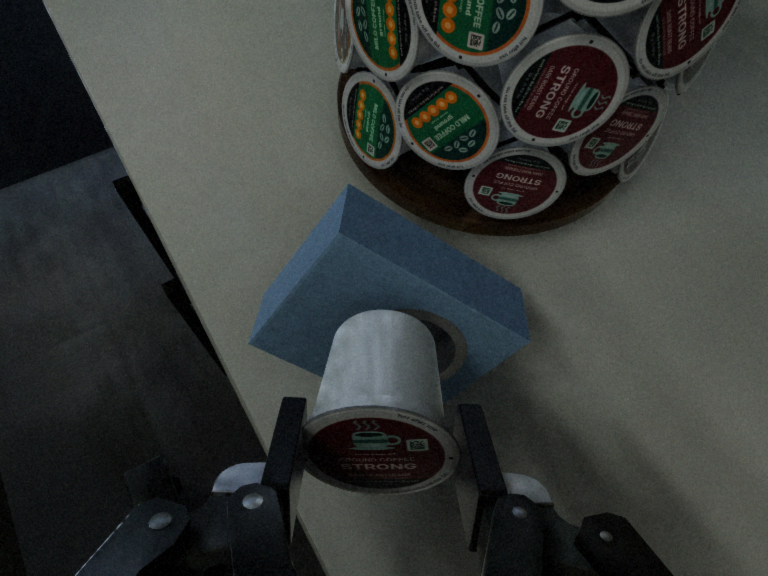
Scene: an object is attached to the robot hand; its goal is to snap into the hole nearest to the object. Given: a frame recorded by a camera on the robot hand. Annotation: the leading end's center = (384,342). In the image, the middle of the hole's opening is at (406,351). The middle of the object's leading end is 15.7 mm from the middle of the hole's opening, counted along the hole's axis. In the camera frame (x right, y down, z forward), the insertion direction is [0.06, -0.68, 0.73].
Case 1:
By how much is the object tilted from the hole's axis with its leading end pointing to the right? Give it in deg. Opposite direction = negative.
0
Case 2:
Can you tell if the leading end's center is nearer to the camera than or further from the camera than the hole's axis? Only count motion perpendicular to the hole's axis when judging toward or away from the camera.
Nearer
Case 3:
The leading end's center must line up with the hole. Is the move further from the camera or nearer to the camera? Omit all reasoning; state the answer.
Further
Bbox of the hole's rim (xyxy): [358, 317, 455, 381]
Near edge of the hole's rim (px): (409,317)
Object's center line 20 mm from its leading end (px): (380,388)
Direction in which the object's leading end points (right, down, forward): [0.06, -0.69, 0.72]
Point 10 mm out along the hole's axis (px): (405,371)
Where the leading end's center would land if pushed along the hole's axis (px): (386,311)
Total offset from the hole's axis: 24.2 mm
